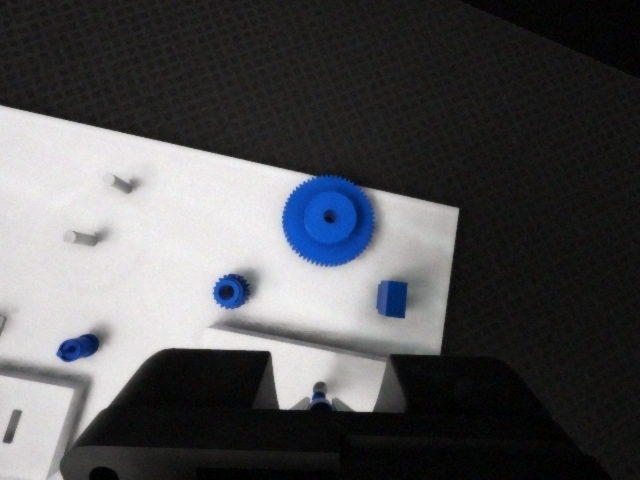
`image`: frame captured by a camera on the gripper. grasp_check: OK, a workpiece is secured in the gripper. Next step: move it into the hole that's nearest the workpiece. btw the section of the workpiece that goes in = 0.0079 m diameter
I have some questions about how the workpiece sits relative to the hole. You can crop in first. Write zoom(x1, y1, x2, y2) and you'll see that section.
zoom(260, 350, 360, 450)
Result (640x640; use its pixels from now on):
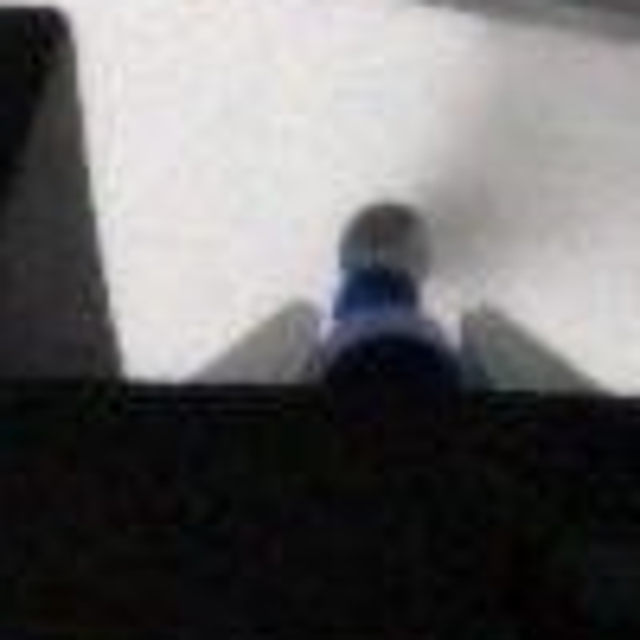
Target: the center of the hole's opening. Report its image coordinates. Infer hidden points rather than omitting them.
[387, 253]
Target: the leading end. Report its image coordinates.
[376, 312]
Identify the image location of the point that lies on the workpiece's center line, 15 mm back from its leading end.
[384, 367]
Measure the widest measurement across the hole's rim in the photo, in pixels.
103 px
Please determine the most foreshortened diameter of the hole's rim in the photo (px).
94 px
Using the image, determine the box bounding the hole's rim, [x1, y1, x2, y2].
[340, 202, 435, 305]
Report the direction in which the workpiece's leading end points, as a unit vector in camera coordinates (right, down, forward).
[-0.05, 0.24, 0.97]
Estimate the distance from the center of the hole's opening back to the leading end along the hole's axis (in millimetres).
7 mm
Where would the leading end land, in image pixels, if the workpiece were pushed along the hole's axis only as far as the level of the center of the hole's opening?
[370, 280]
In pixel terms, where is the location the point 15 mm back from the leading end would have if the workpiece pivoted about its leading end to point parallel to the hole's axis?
[389, 387]
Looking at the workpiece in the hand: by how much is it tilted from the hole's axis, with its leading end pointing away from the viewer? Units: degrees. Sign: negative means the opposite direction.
6
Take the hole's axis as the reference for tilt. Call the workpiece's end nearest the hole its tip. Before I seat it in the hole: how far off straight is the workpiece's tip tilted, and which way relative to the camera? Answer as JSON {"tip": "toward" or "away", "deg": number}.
{"tip": "away", "deg": 6}
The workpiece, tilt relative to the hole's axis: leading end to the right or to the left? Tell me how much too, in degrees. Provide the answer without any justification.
0°
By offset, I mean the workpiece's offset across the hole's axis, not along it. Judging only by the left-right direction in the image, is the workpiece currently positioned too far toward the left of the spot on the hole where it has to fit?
Yes
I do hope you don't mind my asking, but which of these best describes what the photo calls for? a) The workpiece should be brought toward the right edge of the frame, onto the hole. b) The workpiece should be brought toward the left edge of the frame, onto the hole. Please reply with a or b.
a
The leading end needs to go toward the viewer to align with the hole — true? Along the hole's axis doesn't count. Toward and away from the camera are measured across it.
Yes
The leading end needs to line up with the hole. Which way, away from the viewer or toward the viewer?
Toward
